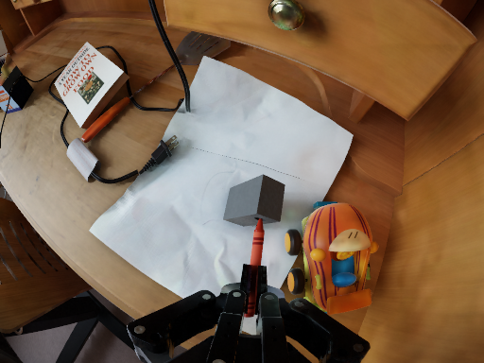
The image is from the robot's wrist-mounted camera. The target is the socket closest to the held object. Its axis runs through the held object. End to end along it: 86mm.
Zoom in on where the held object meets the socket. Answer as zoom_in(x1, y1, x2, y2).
zoom_in(200, 180, 300, 280)
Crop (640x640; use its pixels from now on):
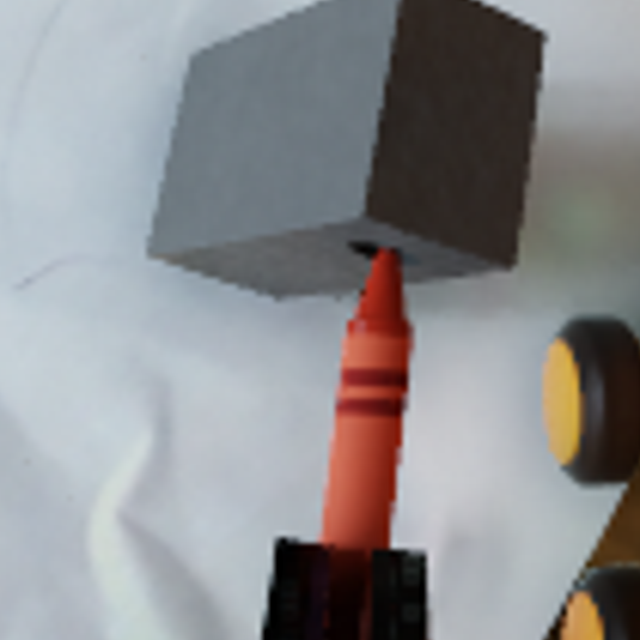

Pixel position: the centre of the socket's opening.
[385, 254]

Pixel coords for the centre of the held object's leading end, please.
[388, 250]

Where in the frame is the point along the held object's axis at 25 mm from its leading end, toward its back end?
[368, 431]

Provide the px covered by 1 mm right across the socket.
7.1

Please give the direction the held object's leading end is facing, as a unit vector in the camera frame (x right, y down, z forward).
[0.12, -0.93, 0.35]

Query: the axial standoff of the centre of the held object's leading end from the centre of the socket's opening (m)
0.0013

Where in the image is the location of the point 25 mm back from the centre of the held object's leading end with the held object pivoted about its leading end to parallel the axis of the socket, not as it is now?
[356, 428]

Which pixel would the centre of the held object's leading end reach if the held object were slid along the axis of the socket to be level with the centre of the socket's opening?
[390, 241]

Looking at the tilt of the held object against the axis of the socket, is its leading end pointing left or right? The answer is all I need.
Left

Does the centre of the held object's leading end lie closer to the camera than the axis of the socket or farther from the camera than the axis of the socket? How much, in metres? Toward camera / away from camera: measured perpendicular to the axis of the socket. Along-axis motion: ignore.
Can't tell exactly from this view: somewhere between 0.0200 m closer and 0.0050 m closer. A closer look or another angle would help.

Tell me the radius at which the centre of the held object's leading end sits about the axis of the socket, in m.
0.0079
